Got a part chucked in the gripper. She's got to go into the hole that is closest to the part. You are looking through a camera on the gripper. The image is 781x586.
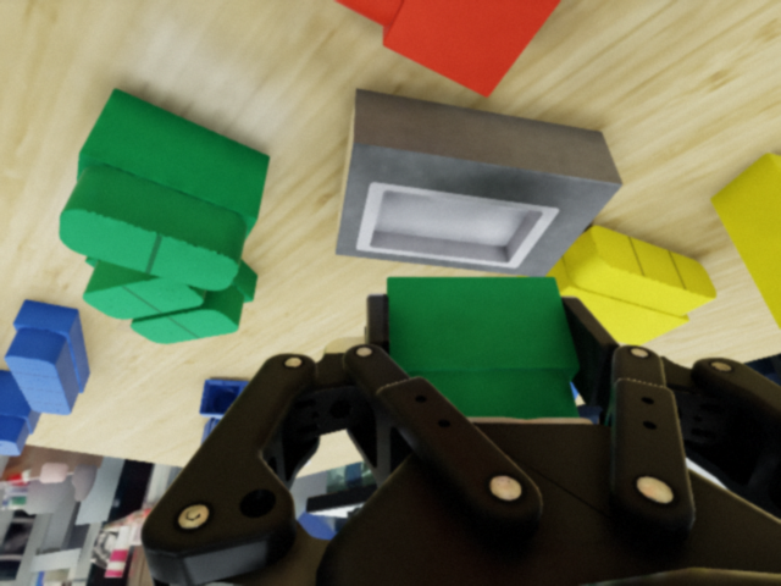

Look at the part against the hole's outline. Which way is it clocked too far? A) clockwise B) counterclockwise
B

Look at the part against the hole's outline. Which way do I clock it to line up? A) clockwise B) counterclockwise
A

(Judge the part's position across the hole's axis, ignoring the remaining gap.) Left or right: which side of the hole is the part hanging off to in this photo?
right

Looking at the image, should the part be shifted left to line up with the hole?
Yes

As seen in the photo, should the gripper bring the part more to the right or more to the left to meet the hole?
It should bring it more to the left.

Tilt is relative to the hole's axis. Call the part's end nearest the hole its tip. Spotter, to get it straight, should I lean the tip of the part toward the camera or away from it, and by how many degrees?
Toward the camera, 3.8°

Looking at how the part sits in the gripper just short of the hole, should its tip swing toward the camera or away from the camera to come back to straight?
Its tip should swing 3.8° toward the camera.

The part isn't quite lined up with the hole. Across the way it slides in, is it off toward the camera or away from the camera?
away

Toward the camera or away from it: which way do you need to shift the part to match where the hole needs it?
Toward
